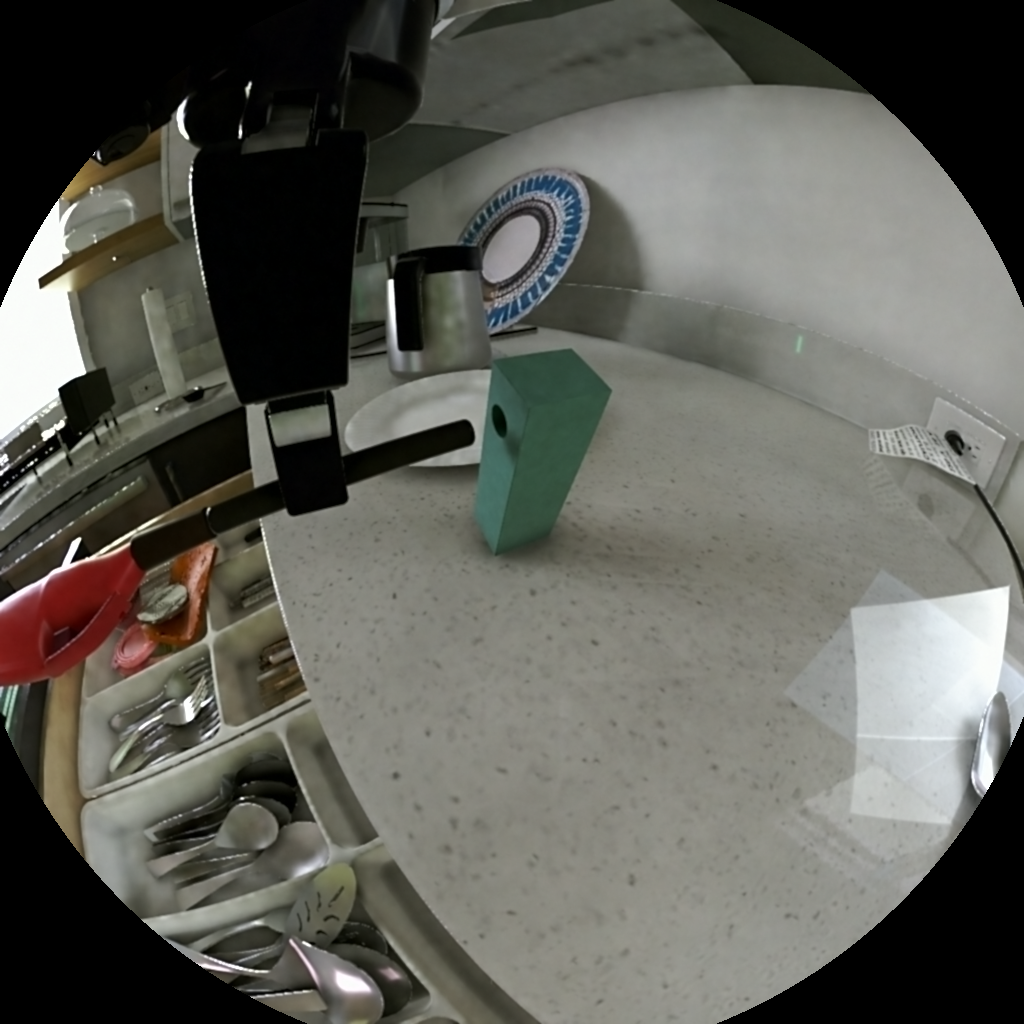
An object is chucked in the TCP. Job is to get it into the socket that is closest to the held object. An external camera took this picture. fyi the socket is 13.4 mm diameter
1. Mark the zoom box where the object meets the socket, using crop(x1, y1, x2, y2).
crop(390, 340, 530, 480)
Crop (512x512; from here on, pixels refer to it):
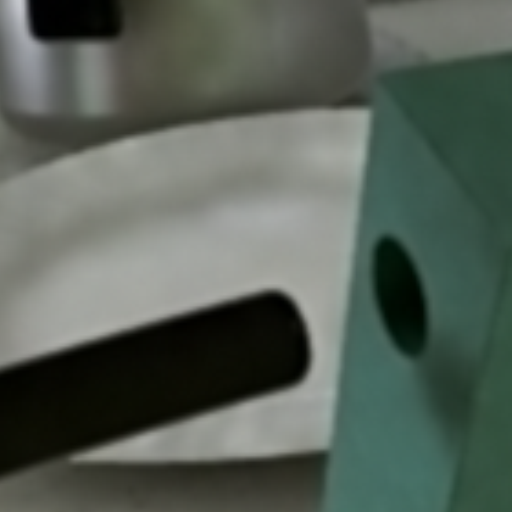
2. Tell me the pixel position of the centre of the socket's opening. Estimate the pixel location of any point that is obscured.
[399, 297]
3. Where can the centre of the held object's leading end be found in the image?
[297, 333]
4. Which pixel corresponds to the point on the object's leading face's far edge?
[281, 337]
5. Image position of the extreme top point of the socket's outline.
[383, 234]
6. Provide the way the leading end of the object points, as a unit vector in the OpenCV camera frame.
[0.87, -0.33, 0.37]
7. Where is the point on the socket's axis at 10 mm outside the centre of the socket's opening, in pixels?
[310, 319]
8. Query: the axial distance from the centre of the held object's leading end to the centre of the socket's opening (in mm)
11.1
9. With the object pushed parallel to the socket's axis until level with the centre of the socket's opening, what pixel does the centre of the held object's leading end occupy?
[394, 308]
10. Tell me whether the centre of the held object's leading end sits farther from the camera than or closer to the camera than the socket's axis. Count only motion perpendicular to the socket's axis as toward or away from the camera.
Farther
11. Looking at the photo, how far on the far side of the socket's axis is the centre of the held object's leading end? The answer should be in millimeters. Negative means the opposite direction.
2.1
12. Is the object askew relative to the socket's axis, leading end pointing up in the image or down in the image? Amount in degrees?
1 deg up
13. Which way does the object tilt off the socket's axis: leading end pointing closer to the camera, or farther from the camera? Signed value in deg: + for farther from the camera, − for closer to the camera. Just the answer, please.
1
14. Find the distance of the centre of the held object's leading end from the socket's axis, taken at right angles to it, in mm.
2.3
